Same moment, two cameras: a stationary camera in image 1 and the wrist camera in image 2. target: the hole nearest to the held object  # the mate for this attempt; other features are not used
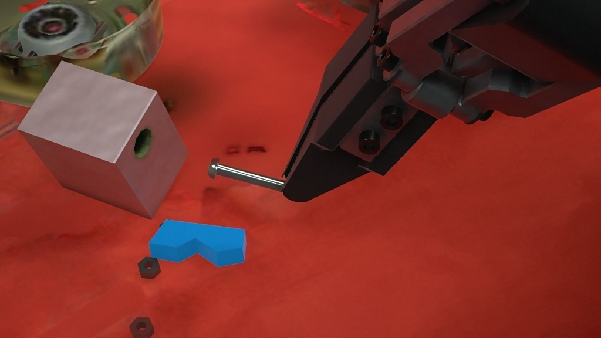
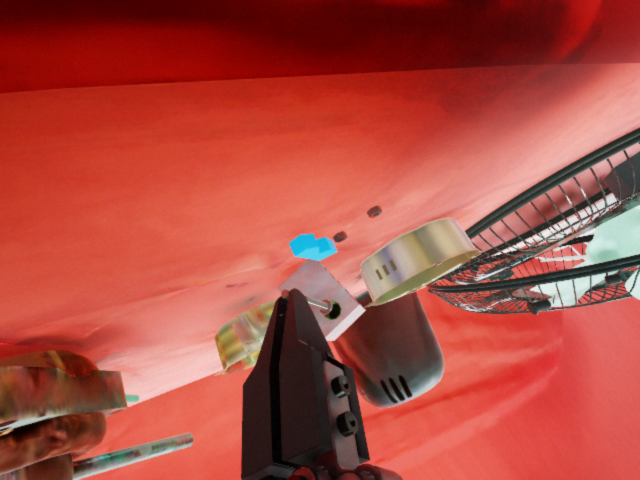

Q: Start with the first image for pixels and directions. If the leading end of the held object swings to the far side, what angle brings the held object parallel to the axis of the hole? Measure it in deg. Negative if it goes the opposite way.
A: 25
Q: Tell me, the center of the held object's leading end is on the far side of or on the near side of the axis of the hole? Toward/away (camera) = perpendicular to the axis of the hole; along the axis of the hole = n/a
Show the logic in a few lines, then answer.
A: Leading end at (208, 166), hole at (143, 143)
Gap along the axis ≈ 23.5 mm
Pushed straight in, it lands at (137, 142)
Its miss has a component of 5.0 px to the near side
Scale that way ≈ 1.69 px/mm
Offset = 5.0 / 1.69 = 3.0 mm
Answer: Near side
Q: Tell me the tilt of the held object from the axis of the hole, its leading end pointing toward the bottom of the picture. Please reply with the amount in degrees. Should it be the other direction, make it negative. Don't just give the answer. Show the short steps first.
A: Leading end at (208, 166)
20 mm back along its center line: (277, 184)
If it were straight, that would be at (272, 188)
The difference has a component of 5.2 px toward the top of the picture
At about 3.62 px/mm, that's 5.2 / 3.62 = 1.4 mm
Its rear end leans asin(1.4 / 20) = 4° that way, so its leading end points toward the bottom of the picture
Answer: 4
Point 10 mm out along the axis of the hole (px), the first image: (172, 153)
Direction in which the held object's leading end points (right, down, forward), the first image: [-0.96, -0.26, -0.09]
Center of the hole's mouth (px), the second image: (331, 309)
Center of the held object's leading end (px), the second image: (328, 307)
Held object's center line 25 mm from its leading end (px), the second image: (290, 295)
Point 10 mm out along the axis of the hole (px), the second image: (327, 308)
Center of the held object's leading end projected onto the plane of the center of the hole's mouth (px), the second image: (337, 311)
